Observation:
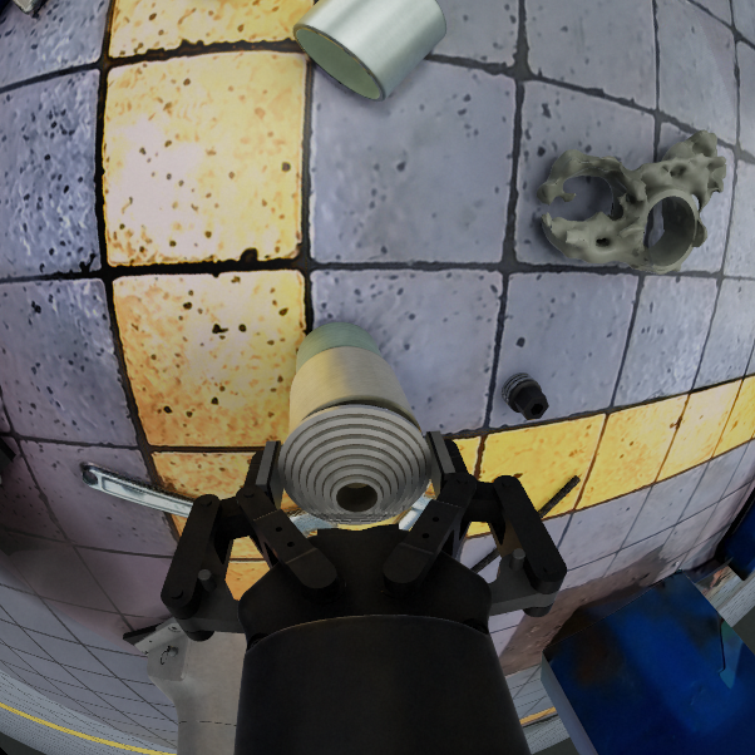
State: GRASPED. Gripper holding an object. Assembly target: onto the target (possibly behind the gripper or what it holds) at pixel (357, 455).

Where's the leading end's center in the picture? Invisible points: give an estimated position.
(355, 469)
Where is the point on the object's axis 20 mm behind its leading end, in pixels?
(356, 496)
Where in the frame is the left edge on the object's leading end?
(281, 477)
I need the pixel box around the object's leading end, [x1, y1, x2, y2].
[279, 404, 430, 520]
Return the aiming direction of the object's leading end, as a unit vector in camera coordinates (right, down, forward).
[-0.12, -0.30, 0.95]
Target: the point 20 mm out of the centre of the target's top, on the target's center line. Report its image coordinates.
(363, 481)
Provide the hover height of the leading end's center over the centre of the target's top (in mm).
7.5 mm
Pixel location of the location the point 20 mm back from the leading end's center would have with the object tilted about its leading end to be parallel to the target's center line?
(361, 496)
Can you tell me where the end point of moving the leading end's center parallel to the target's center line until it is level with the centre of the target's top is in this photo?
(353, 459)
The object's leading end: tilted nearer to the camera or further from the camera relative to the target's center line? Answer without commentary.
further
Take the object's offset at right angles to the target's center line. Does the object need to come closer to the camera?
Yes.
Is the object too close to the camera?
No.
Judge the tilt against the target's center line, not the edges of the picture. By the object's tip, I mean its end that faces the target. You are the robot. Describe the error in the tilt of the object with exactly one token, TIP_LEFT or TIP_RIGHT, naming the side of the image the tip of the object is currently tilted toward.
TIP_RIGHT
